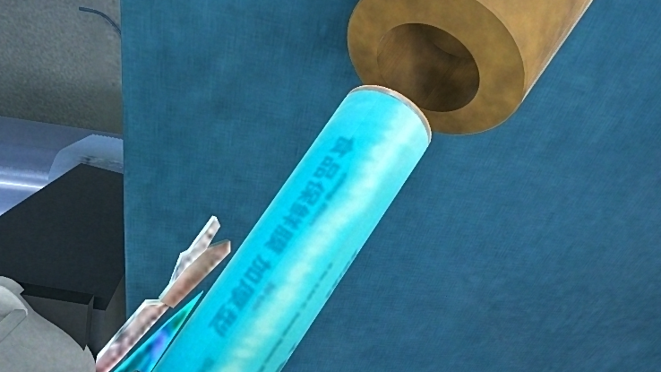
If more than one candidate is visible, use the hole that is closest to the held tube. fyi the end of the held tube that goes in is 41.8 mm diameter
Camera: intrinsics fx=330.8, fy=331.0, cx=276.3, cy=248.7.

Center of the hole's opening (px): (423, 72)
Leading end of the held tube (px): (387, 120)
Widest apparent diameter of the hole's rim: 110 px
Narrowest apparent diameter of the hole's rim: 80 px
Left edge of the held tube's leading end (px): (347, 95)
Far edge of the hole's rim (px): (404, 99)
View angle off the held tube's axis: 57 deg
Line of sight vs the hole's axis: 54 deg
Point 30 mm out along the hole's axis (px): (382, 131)
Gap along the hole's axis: 20 mm
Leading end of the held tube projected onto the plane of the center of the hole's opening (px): (412, 85)
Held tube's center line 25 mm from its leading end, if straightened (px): (354, 166)
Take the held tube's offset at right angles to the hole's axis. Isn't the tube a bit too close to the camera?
No
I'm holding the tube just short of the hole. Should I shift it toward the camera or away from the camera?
I should shift it toward the camera.
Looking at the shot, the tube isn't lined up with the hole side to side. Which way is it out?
Left
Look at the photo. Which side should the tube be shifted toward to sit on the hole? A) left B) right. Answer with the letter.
B
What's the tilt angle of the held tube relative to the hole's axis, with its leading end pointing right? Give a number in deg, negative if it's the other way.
-1
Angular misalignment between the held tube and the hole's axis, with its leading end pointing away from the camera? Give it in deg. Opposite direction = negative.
4
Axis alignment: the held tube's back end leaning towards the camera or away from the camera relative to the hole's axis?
Towards
